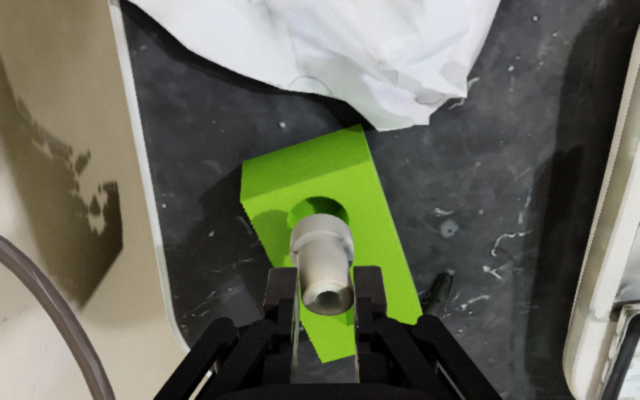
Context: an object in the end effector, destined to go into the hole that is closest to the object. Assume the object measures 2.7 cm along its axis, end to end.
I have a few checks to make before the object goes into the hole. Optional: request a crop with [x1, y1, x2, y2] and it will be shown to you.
[180, 160, 410, 390]
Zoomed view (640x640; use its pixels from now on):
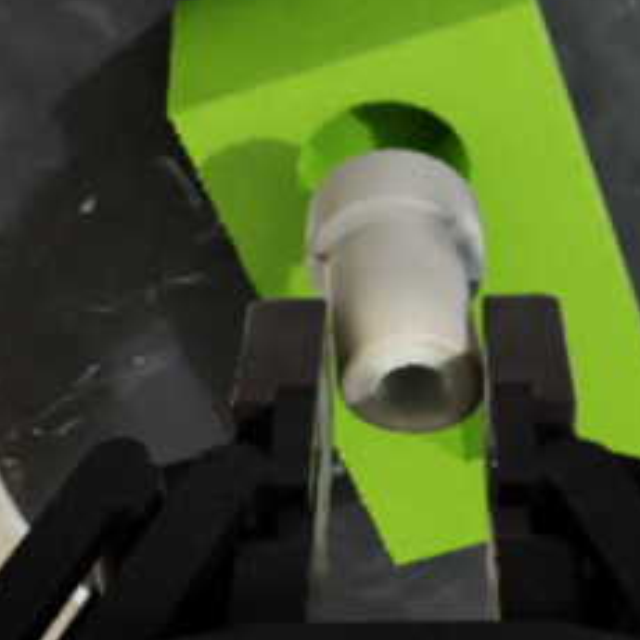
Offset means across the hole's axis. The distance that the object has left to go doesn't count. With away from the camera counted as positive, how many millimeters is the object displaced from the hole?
-9.3 mm
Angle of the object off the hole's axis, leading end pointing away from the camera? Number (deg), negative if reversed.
-1
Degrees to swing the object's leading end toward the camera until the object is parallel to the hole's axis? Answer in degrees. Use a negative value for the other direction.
-1
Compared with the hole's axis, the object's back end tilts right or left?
Left
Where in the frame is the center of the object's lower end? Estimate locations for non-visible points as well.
[394, 217]
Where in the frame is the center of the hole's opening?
[383, 174]
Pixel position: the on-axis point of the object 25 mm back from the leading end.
[391, 369]
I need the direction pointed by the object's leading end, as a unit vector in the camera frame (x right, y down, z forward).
[0.01, -0.58, 0.81]
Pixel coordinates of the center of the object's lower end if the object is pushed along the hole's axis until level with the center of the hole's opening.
[383, 115]
